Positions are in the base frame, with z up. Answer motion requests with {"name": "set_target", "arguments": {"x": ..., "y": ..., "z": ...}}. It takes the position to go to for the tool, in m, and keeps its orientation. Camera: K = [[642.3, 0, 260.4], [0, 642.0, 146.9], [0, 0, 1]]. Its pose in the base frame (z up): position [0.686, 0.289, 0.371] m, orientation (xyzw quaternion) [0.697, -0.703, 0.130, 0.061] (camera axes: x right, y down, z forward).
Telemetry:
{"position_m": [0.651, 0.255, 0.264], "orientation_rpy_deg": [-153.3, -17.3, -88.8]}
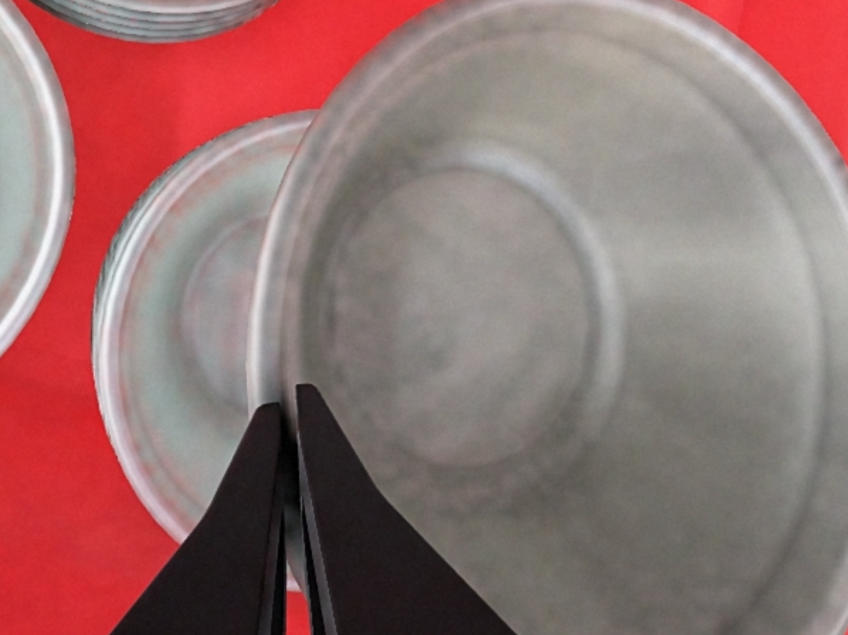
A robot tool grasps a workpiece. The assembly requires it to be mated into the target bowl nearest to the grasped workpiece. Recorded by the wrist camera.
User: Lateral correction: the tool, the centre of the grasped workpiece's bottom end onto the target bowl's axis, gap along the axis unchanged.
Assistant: {"name": "set_target", "arguments": {"x": 0.638, "y": 0.276, "z": 0.264}}

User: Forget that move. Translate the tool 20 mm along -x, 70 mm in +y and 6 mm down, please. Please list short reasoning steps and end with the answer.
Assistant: Now at [0.651, 0.255, 0.264]
Move by [-0.020, 0.070, -0.006]
x: 0.651 - 0.020 = 0.631
y: 0.255 + 0.070 = 0.325
z: 0.264 - 0.006 = 0.258
So: {"name": "set_target", "arguments": {"x": 0.631, "y": 0.325, "z": 0.258}}
